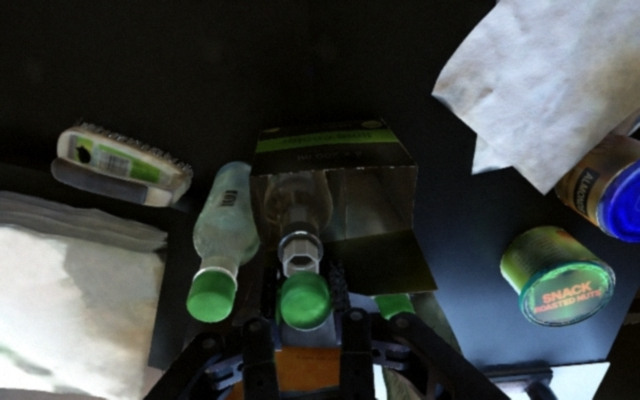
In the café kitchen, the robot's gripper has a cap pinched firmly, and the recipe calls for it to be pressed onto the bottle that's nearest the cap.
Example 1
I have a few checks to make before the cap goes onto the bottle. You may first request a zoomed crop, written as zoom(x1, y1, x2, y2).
zoom(260, 240, 360, 340)
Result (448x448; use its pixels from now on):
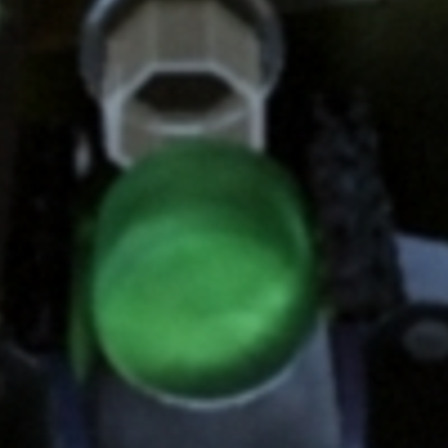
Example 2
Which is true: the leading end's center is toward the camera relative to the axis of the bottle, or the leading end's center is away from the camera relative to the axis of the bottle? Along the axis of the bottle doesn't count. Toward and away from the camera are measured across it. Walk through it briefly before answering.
Leading end at (203, 232), bottle at (185, 127)
Gap along the axis ≈ 8.6 mm
Pushed straight on, it lands at (201, 184)
Its miss has a component of 58.7 px away from the camera
Scale that way ≈ 6.41 px/mm
Offset = 58.7 / 6.41 = 9.2 mm
Answer: away
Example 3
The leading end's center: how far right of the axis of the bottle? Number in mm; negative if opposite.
1.6
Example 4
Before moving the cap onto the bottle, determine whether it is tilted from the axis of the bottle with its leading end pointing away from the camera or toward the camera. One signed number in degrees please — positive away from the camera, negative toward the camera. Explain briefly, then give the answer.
If it were straight, the cap would be seen about 42° from end-on
It's seen about 33° from end-on
Its rear end leans 42 - 33 = 9° toward the camera, so its leading end points away from the camera
Answer: 9
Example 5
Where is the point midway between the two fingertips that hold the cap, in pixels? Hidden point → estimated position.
(199, 170)
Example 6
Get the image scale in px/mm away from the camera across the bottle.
6.5
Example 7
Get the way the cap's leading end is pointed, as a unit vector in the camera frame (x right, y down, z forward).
[-0.07, -0.32, 0.94]
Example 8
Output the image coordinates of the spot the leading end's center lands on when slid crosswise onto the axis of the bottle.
(187, 173)
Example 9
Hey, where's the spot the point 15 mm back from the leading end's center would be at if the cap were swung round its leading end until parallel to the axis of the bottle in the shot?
(209, 324)
